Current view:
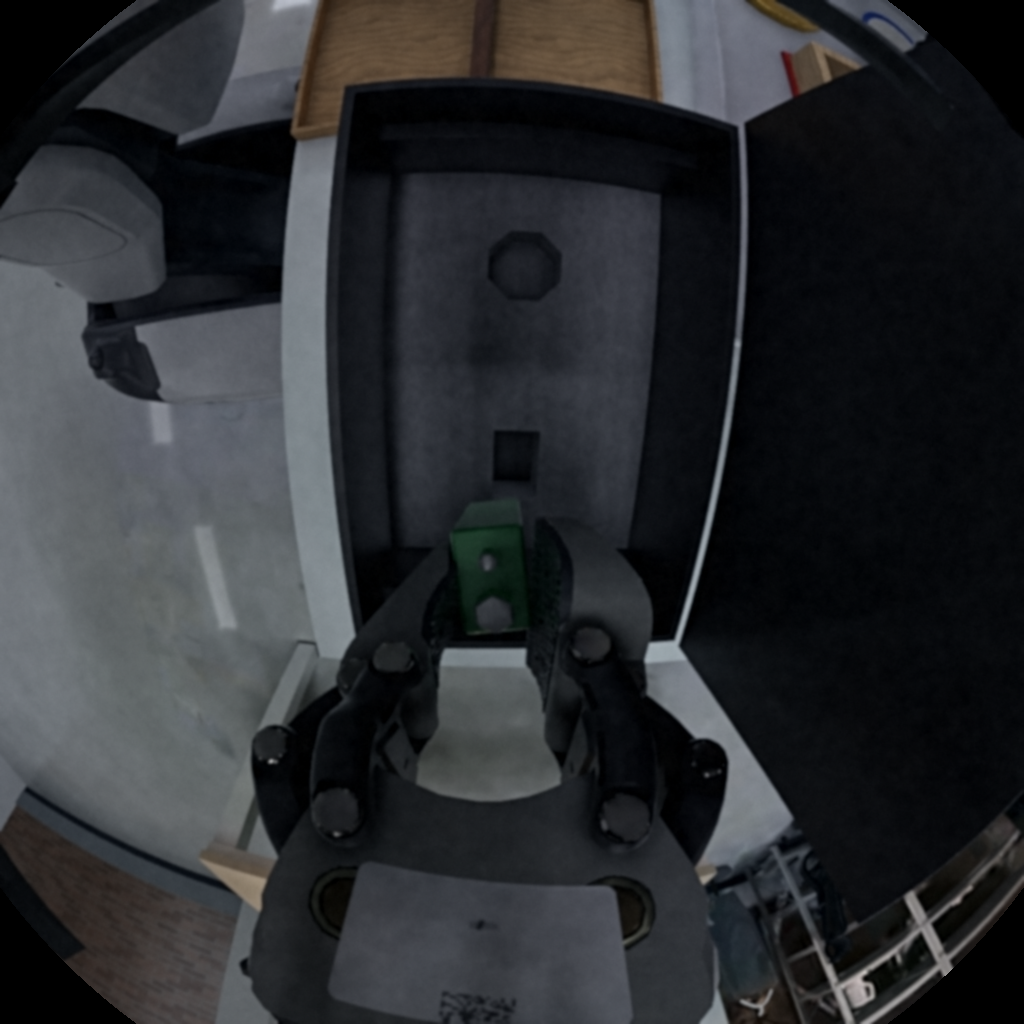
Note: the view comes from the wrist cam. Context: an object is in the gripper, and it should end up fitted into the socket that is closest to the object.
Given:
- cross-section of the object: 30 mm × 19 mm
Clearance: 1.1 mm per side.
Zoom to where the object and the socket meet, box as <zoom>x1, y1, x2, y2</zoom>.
<zoom>310, 350, 740, 780</zoom>
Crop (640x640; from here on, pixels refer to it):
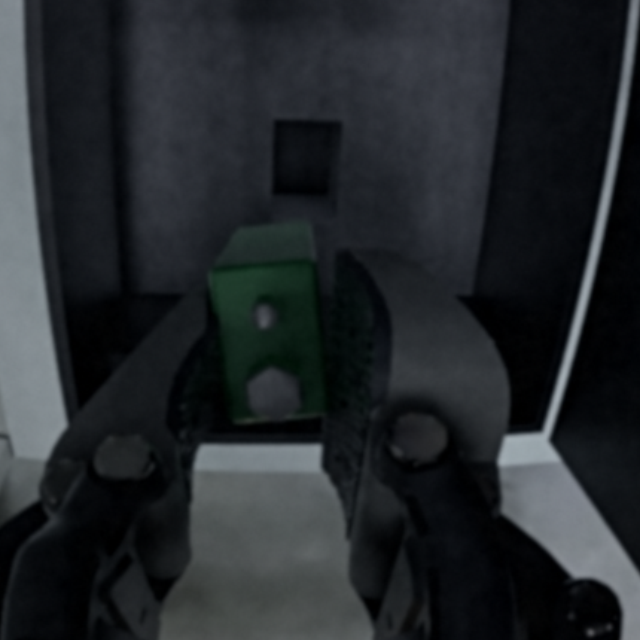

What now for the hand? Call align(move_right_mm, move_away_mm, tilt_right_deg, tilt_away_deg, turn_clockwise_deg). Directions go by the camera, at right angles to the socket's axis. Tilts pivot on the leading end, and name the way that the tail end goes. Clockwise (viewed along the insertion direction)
align(12.5, -14.1, 1, 14, 8)

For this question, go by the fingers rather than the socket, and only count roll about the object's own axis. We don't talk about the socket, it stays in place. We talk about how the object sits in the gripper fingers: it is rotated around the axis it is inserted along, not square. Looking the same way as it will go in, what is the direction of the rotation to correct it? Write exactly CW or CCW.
CW

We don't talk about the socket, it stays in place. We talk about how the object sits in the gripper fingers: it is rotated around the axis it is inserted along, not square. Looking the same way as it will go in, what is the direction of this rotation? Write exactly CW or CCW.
CCW

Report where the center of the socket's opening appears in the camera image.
(305, 170)

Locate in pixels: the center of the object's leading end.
(278, 282)

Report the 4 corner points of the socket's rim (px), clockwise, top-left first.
(273, 118), (343, 120), (336, 220), (270, 218)

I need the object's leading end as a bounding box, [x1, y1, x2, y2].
[234, 220, 321, 342]

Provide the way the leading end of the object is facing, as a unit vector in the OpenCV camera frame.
[-0.01, -0.16, 0.99]

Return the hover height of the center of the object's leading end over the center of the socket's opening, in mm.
45.4

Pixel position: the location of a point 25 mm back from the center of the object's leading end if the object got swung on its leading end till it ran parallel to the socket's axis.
(282, 333)

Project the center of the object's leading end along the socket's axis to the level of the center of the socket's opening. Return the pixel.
(273, 219)

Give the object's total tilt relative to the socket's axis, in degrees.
14
